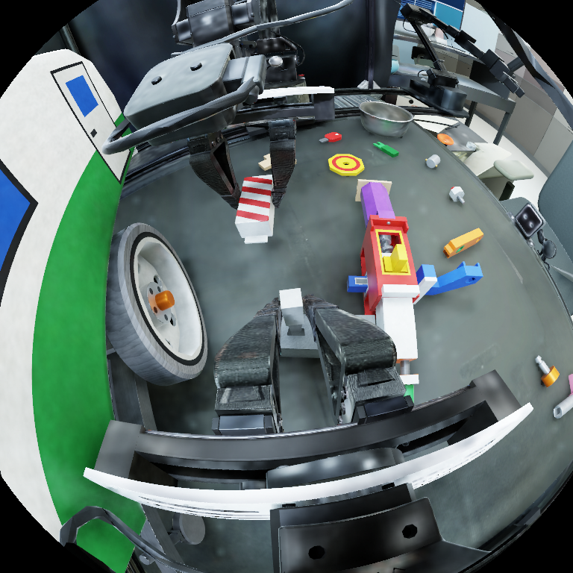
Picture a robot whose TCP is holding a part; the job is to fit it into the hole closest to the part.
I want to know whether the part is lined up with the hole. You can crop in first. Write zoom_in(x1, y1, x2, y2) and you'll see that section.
zoom_in(240, 270, 340, 370)
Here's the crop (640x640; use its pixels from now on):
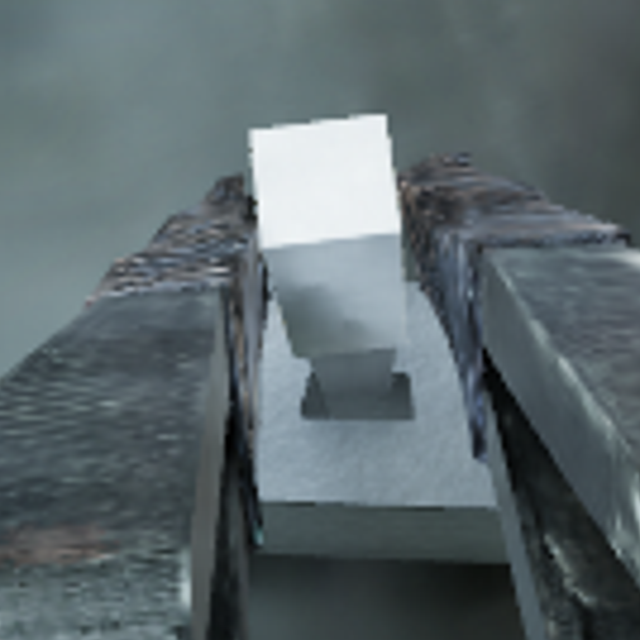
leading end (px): (357, 382)
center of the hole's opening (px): (358, 395)
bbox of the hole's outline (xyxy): [300, 370, 414, 422]
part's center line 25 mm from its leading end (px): (347, 322)
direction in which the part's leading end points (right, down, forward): [0.08, 0.45, 0.89]
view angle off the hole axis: 15.8°
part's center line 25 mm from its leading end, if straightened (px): (342, 324)
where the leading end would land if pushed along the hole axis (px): (357, 382)

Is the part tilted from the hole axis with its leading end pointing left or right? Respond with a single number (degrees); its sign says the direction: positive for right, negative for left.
-1.4

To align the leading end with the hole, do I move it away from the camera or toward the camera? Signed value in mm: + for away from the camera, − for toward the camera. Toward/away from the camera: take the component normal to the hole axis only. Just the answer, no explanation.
-1.8
